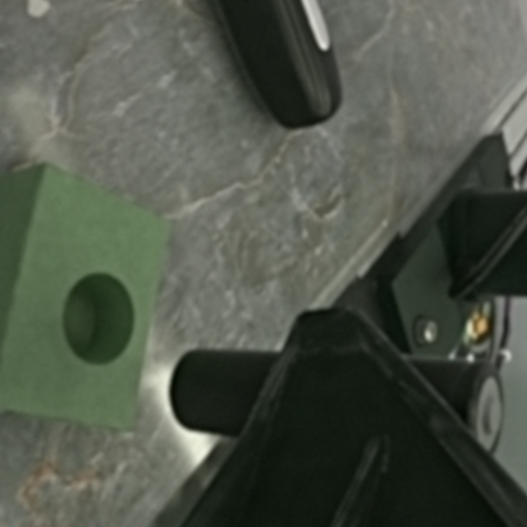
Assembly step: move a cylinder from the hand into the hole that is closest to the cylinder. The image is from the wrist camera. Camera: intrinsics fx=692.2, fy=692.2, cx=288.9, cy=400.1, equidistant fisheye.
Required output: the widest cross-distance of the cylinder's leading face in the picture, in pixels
85 px

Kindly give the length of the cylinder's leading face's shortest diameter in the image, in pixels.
57 px

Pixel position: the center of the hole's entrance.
(100, 318)

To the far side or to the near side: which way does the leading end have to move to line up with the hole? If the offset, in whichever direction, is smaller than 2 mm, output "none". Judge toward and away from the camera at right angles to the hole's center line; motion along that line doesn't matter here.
Near side

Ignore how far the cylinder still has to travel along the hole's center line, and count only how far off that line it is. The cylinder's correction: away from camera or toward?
Toward the camera.

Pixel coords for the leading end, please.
(195, 389)

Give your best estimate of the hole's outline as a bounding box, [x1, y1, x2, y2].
[62, 272, 134, 365]

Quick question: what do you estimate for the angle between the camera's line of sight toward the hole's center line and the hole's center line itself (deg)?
38 degrees

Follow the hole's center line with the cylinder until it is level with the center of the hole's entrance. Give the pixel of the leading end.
(131, 383)

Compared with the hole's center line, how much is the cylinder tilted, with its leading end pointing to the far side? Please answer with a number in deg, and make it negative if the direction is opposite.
-1

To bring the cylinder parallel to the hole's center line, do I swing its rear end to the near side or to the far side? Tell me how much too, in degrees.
Near side, 1 degree

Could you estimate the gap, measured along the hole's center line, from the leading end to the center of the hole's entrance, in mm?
20.9 mm

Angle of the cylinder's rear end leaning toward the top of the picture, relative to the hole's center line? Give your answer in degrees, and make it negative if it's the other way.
0

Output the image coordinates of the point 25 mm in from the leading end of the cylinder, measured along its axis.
(291, 398)
